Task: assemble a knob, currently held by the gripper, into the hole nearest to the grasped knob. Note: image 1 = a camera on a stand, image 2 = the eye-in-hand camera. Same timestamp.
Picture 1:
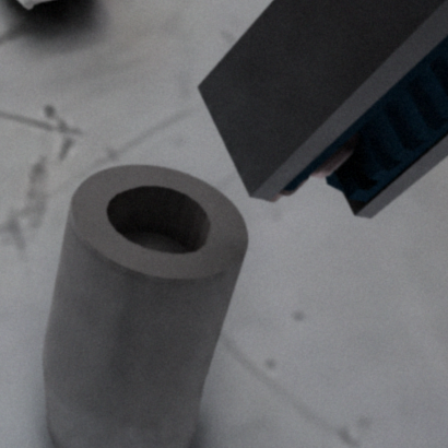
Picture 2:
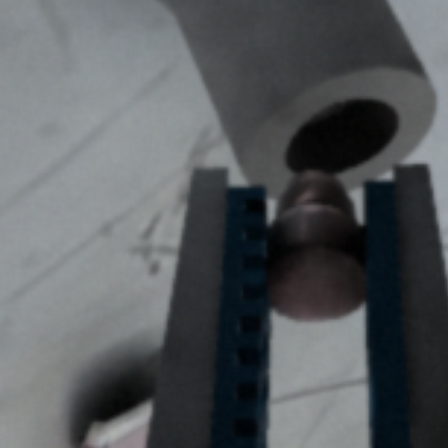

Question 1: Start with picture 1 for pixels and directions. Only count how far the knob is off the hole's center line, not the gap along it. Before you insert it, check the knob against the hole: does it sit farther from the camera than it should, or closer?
Closer

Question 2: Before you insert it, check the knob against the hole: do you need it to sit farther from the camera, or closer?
Farther

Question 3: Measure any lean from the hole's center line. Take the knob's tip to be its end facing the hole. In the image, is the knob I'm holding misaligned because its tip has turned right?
No

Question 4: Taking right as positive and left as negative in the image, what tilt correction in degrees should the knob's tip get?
26°

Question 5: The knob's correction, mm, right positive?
-11.0 mm

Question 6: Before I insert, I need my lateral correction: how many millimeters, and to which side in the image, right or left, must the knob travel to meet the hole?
11.0 mm, left

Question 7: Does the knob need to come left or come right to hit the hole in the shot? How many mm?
Left, 11.0 mm
